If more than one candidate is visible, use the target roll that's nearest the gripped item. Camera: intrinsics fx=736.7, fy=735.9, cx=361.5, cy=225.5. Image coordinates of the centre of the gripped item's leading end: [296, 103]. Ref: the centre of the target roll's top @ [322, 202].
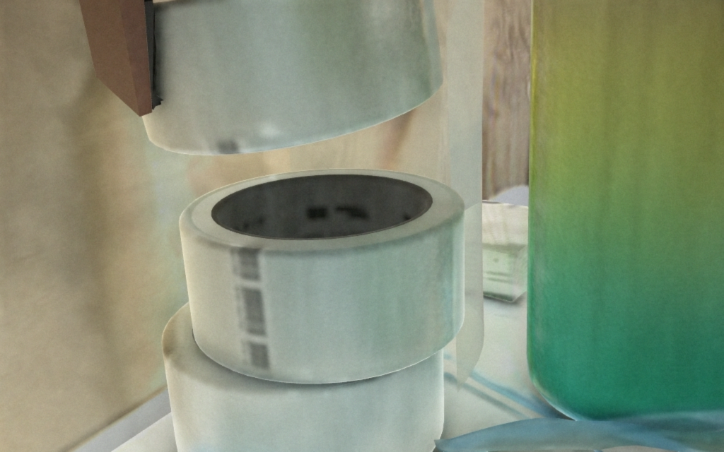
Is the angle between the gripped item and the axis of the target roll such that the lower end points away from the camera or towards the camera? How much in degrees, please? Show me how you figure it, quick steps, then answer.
If it were straight, the gripped item would be seen about 81° from end-on
It's seen about 76° from end-on
Its back end leans 81 - 76 = 5° towards the camera, so its lower end points away from the camera
Final answer: away, 5°
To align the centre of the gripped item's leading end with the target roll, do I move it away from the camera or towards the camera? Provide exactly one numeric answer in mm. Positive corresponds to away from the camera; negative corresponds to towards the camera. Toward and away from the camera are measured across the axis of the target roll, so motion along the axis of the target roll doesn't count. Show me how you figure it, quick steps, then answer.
Lower end at [296, 103], target roll at [322, 202]
Gap along the axis ≈ 36.5 mm
Pushed straight on, it lands at [303, 199]
Its miss has a component of 4.6 px away from the camera
Scale that way ≈ 0.76 px/mm
Offset = 4.6 / 0.76 = 6.1 mm
Final answer: -6.1
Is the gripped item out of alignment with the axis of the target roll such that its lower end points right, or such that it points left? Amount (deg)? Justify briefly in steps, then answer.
Lower end at [296, 103]
30 mm back along its center line: [278, 19]
If it were straight, that would be at [290, 17]
The difference has a component of 11.4 px left
At about 2.88 px/mm, that's 11.4 / 2.88 = 4.0 mm
Its back end leans asin(4.0 / 30) = 8° that way, so its lower end points right
Final answer: right, 8°
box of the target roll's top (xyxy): [179, 167, 463, 253]
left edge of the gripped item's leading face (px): [151, 130]
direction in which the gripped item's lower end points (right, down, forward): [0.17, 0.90, 0.40]
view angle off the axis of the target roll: 73°
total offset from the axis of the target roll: 9.1 mm
